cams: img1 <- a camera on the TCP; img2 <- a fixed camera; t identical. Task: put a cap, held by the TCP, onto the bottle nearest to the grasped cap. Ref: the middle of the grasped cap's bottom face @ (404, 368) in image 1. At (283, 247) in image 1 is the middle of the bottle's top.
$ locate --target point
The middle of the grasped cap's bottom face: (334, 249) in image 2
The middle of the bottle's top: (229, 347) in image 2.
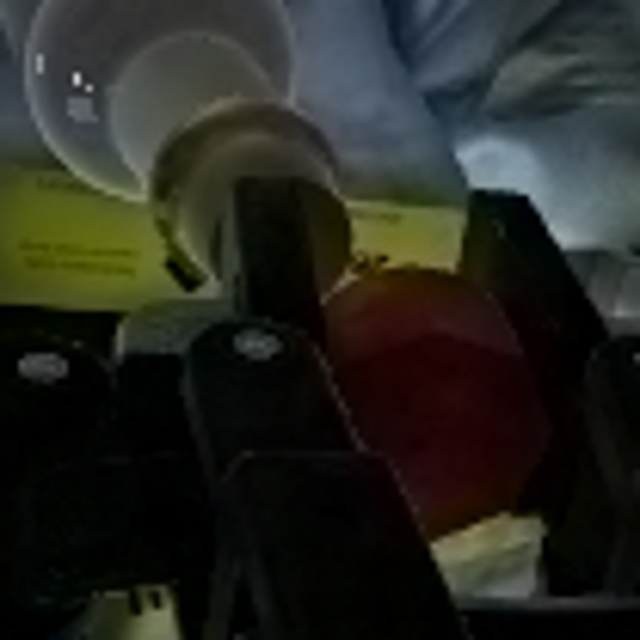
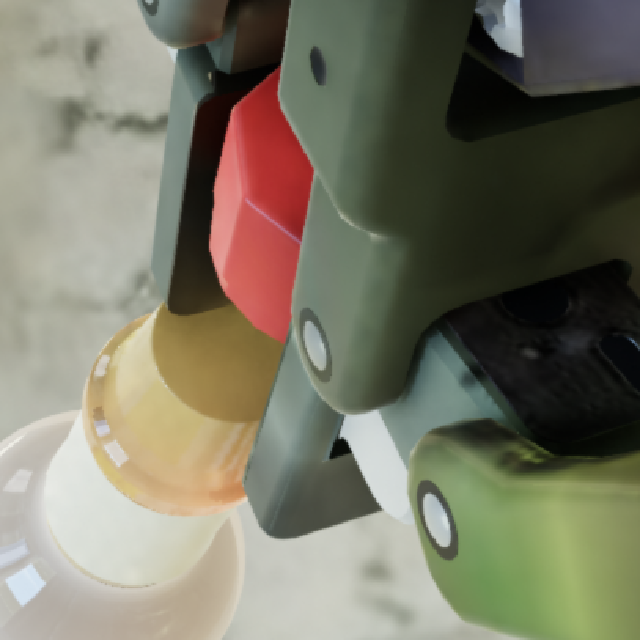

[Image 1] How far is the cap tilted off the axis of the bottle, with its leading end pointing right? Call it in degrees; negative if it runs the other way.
8
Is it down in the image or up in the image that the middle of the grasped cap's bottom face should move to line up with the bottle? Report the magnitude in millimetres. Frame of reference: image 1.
0 mm
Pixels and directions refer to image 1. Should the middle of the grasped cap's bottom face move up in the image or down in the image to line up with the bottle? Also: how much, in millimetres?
0 mm
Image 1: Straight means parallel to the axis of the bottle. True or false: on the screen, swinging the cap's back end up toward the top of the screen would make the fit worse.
False
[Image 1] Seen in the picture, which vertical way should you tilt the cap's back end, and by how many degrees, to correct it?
Up, 3°
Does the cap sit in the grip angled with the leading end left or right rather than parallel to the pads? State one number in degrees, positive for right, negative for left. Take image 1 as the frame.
0
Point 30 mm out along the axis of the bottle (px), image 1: (353, 353)
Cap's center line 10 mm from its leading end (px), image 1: (421, 418)
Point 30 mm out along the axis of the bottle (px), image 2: (308, 223)
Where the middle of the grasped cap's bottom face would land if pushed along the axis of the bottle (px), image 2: (242, 384)
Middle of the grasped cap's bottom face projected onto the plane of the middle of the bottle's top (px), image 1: (318, 249)
